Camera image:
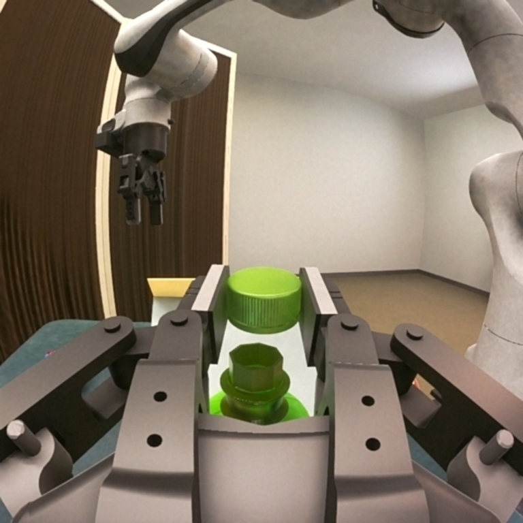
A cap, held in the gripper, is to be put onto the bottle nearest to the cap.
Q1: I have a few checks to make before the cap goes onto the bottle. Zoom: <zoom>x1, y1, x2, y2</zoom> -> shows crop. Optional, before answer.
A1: <zoom>180, 210, 360, 390</zoom>
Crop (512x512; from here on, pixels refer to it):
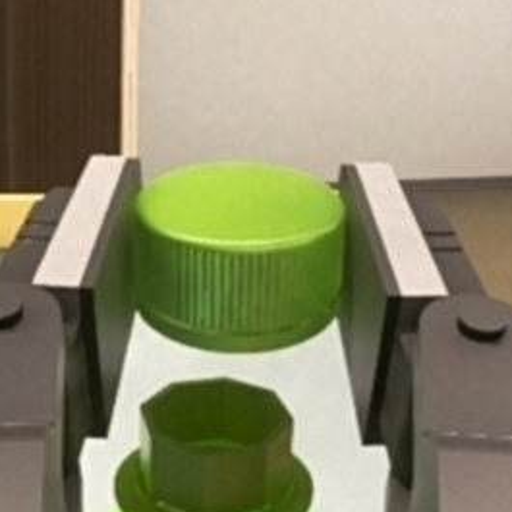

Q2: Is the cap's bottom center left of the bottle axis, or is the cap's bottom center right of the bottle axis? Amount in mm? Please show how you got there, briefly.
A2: Bottom at [237, 296], bottle at [216, 413]
Gap along the axis ≈ 21.2 mm
Pushed straight on, it lands at [232, 418]
Its miss has a component of 16.6 px right
Scale that way ≈ 6.32 px/mm
Offset = 16.6 / 6.32 = 2.6 mm
Final answer: Right, 2.6 mm

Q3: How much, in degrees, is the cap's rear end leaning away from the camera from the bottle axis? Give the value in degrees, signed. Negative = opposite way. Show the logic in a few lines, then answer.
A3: Bottom at [237, 296]
10 mm back along its center line: [238, 235]
If it were straight, that would be at [239, 231]
The difference has a component of 3.1 px toward the camera
At about 2.13 px/mm, that's 3.1 / 2.13 = 1.5 mm
Its rear end leans asin(1.5 / 10) = 9° that way, so its bottom points away from the camera
Final answer: -9

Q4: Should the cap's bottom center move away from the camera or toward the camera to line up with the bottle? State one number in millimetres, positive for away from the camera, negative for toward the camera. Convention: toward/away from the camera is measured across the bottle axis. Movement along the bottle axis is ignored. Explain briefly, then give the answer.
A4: Bottom at [237, 296], bottle at [216, 413]
Gap along the axis ≈ 21.2 mm
Pushed straight on, it lands at [232, 418]
Its miss has a component of 5.1 px toward the camera
Scale that way ≈ 3.24 px/mm
Offset = 5.1 / 3.24 = 1.6 mm
Final answer: 1.6

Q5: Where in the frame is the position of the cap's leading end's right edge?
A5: [339, 297]

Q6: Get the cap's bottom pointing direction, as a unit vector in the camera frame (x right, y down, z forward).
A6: [-0.02, 0.94, 0.33]

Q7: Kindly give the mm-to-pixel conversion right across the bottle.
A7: 6.3

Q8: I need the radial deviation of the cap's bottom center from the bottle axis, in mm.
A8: 3.1 mm
